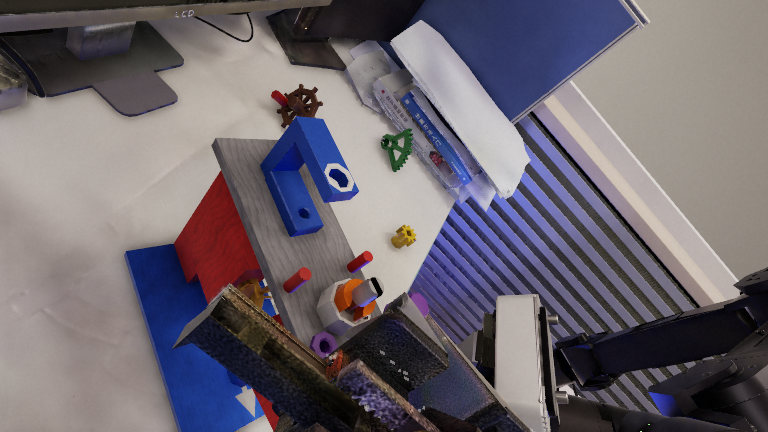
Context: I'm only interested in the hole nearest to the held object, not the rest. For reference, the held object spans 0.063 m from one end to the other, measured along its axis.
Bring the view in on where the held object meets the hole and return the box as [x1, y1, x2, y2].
[290, 290, 390, 390]
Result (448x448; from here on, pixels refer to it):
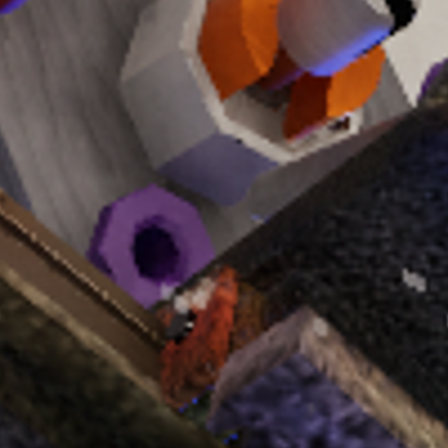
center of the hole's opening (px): (159, 250)
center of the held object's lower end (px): (255, 204)
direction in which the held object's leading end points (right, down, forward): [-0.66, 0.43, 0.62]
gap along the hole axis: 21.1 mm
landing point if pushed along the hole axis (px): (173, 248)
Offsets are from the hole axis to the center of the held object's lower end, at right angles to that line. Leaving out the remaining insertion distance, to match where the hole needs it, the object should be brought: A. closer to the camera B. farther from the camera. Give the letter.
A
